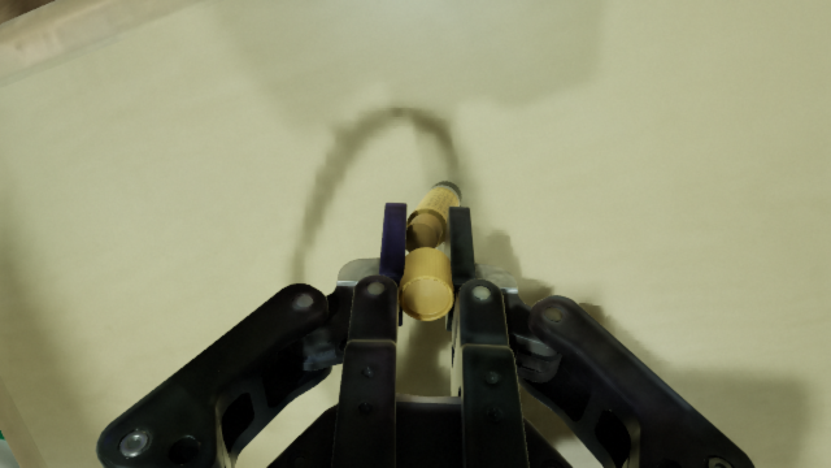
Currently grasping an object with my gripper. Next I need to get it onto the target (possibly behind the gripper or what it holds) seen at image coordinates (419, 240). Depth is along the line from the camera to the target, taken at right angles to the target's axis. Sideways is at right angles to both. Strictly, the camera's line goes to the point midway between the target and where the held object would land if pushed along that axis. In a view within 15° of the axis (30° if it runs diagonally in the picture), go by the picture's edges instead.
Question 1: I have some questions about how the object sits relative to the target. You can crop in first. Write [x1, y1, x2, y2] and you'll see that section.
[370, 200, 500, 330]
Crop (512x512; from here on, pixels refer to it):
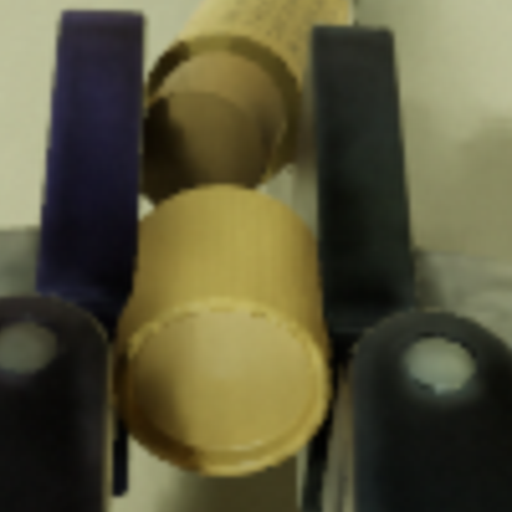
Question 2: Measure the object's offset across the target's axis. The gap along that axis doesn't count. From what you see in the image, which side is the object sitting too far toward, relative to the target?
The right
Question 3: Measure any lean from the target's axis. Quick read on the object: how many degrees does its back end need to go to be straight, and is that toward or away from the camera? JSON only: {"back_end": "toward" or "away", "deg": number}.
{"back_end": "toward", "deg": 8}
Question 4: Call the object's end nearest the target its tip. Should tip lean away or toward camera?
away
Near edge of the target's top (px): [227, 98]
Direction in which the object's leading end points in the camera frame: [0.02, -0.50, 0.87]
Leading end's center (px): [221, 269]
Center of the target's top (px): [195, 157]
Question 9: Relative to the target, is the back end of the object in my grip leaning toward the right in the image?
Yes
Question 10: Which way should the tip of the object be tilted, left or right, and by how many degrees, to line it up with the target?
Right, 14 degrees
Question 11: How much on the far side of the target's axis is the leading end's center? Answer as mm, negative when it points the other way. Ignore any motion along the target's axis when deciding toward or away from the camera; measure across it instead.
1
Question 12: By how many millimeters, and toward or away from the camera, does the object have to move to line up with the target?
1 mm toward the camera.
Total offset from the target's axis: 6 mm
